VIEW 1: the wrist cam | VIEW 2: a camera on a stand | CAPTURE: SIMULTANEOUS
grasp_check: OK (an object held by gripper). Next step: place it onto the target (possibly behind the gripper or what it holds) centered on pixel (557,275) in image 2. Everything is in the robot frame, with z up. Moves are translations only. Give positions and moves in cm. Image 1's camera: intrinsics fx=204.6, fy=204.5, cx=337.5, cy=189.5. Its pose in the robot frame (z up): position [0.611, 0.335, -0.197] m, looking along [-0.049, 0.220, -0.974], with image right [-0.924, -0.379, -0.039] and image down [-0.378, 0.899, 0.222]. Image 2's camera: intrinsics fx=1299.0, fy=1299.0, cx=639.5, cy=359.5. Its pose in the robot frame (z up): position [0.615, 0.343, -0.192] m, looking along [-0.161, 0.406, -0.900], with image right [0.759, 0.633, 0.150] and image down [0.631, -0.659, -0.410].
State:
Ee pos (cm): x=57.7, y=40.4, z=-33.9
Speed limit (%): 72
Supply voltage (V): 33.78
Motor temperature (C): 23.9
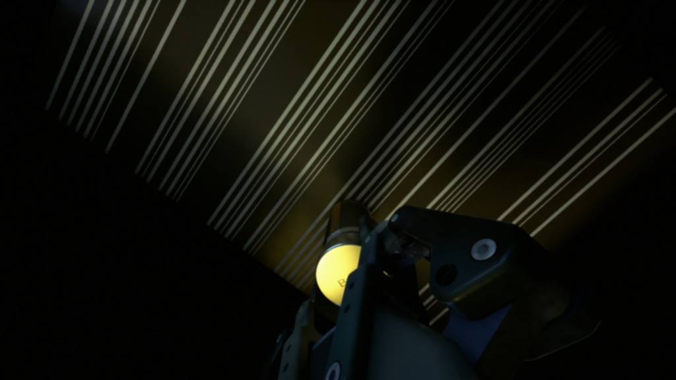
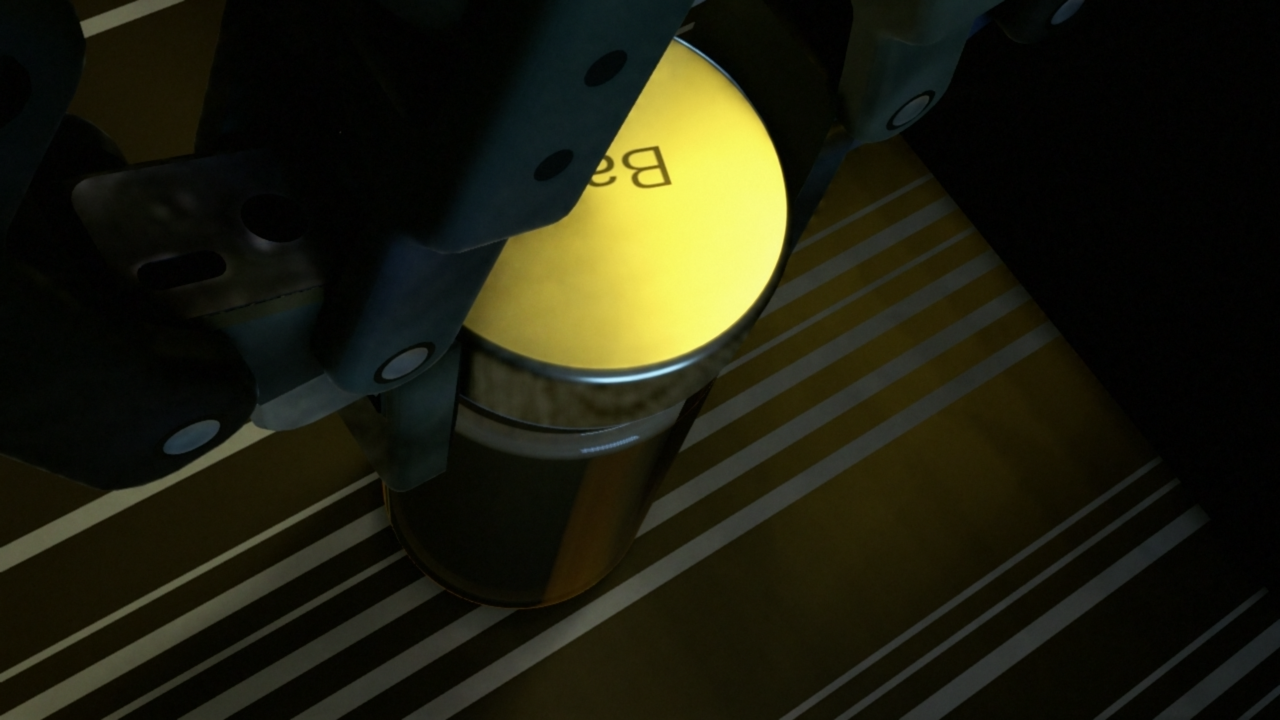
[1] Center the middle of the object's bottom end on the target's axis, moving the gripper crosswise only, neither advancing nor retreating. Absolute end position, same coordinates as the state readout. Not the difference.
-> x=57.6, y=40.4, z=-33.9
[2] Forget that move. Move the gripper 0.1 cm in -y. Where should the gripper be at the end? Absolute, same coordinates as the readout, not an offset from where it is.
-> x=57.7, y=40.3, z=-33.9
